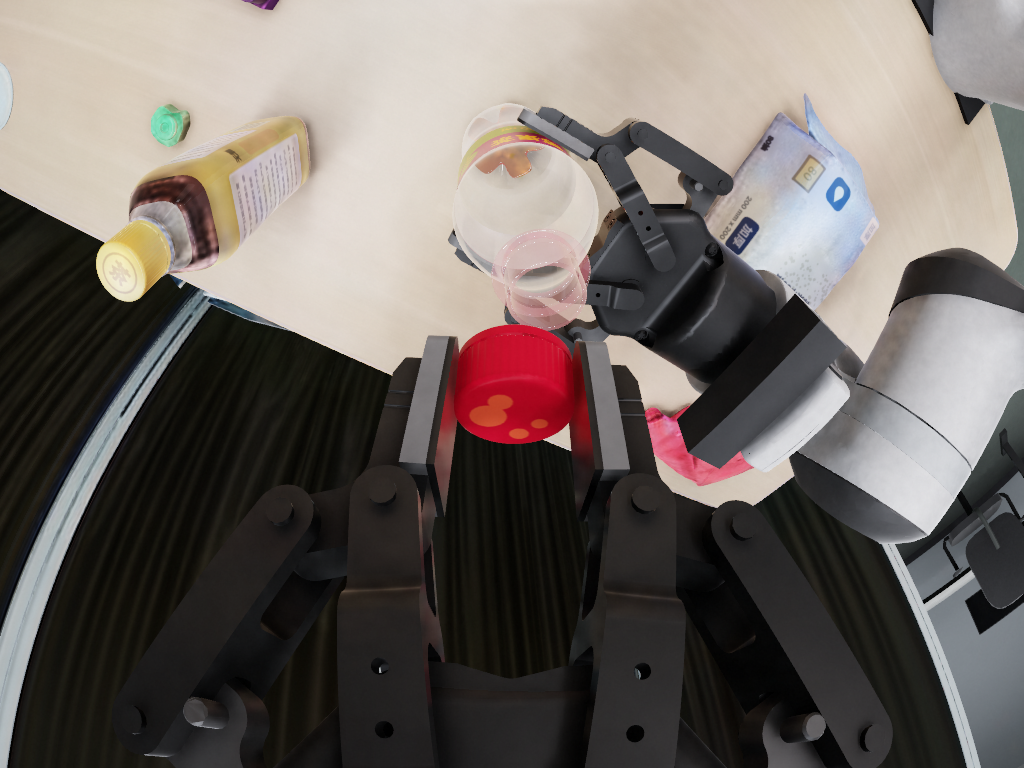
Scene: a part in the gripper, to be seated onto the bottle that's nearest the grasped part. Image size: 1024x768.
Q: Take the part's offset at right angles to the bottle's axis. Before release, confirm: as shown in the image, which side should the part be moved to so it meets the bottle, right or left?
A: Right
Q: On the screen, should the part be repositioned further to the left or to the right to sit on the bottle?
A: It should be repositioned further to the right.
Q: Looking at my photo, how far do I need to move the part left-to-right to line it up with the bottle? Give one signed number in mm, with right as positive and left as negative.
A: +12.6 mm
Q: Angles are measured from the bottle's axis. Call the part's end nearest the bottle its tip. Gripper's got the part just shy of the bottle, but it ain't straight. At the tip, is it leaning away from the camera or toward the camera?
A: Toward
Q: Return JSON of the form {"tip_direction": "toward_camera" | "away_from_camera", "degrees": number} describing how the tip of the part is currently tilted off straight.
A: {"tip_direction": "toward_camera", "degrees": 9}
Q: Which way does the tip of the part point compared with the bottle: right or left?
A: Right
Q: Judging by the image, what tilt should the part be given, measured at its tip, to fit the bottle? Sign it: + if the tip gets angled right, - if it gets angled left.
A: -7°
